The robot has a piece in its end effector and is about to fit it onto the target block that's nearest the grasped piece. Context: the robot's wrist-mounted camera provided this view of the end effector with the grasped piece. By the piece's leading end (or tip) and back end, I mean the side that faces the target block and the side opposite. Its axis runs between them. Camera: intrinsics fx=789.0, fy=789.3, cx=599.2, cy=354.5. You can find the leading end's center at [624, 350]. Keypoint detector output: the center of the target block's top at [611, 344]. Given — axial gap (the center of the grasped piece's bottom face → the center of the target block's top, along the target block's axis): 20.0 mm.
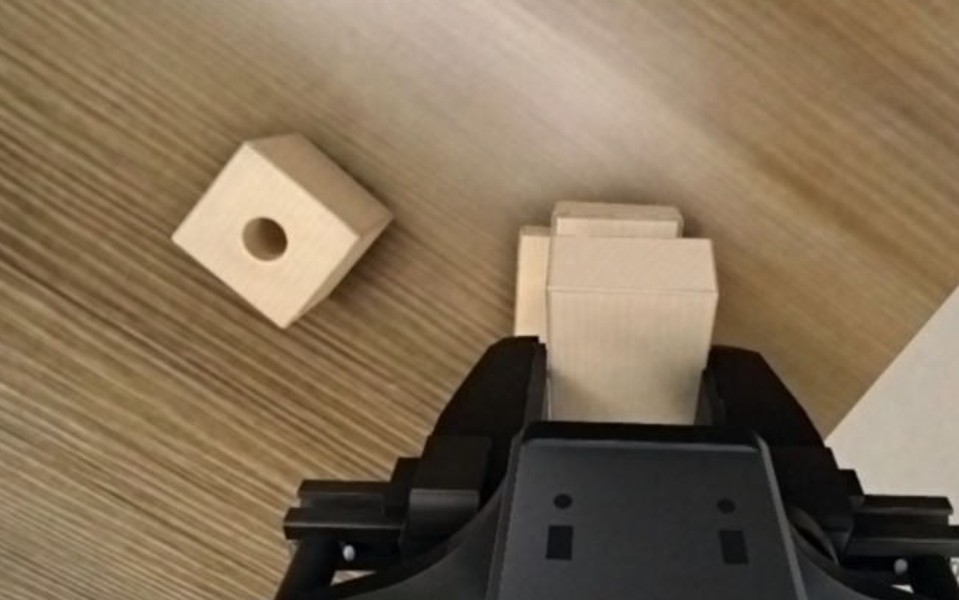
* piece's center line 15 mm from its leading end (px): [624, 406]
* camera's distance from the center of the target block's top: 18.4 cm
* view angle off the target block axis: 19°
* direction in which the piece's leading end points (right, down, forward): [0.01, -0.73, 0.68]
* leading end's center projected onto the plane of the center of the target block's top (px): [622, 322]
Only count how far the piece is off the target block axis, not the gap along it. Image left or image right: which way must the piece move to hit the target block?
Image left
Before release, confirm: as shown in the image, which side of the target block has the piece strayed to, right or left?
Right
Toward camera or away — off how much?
5.2 mm toward the camera.
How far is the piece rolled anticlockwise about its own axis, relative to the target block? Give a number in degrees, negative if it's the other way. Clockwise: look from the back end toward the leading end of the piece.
1
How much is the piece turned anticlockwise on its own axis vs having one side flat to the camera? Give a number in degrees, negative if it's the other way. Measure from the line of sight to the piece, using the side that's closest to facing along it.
-3
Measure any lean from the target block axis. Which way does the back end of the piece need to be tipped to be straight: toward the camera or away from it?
The back end needs to be tipped toward the camera.
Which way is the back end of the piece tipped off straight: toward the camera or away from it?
The back end is tipped away from the camera.
